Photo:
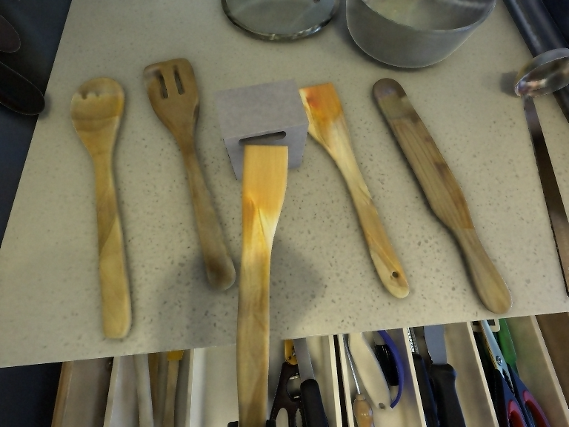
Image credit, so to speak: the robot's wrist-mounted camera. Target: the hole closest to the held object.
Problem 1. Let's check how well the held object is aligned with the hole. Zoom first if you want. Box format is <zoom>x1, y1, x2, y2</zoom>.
<zoom>170, 40, 390, 260</zoom>
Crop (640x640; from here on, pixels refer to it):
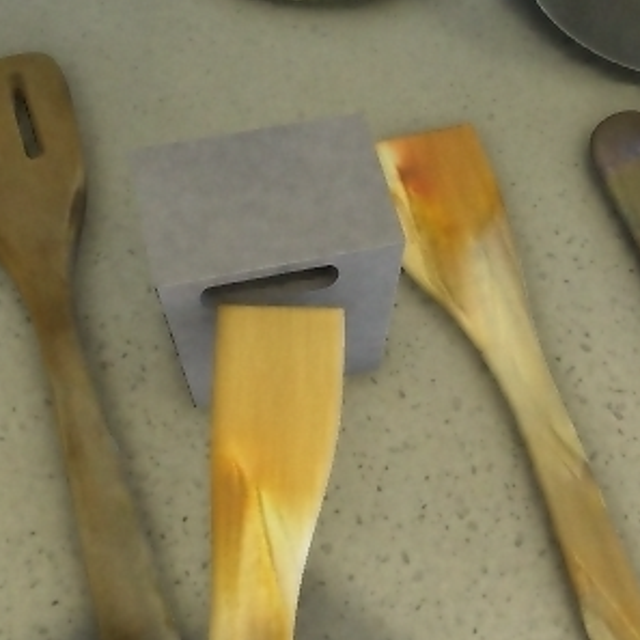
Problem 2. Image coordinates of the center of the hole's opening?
[270, 287]
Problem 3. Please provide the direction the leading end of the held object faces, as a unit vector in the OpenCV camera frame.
[-0.01, -0.95, 0.33]
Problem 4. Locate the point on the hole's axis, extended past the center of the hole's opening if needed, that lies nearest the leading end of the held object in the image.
[274, 304]
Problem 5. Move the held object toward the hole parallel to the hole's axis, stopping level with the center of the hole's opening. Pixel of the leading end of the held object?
[276, 291]
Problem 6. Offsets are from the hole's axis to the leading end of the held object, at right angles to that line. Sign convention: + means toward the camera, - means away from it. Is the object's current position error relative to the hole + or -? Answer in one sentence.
The error is -.
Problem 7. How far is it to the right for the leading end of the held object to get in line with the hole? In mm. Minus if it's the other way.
-2
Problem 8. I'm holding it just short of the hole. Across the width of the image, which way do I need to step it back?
To the left.
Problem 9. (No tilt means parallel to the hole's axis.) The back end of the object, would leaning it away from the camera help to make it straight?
Yes
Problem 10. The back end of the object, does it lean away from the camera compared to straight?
No
